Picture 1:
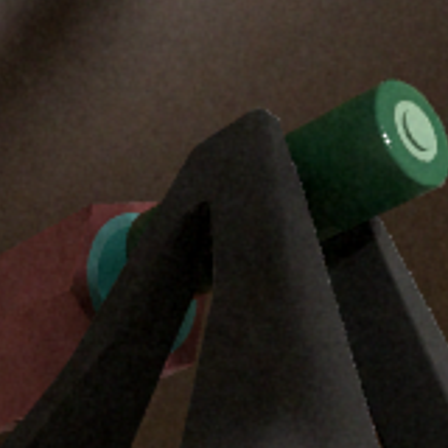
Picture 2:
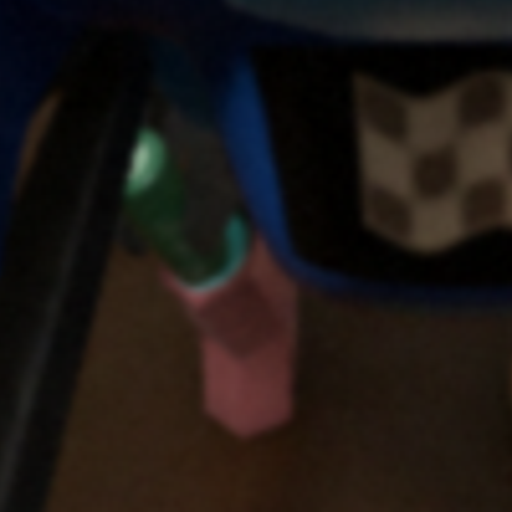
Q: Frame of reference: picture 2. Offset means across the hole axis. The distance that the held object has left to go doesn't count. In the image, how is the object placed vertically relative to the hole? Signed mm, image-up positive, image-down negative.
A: -3 mm
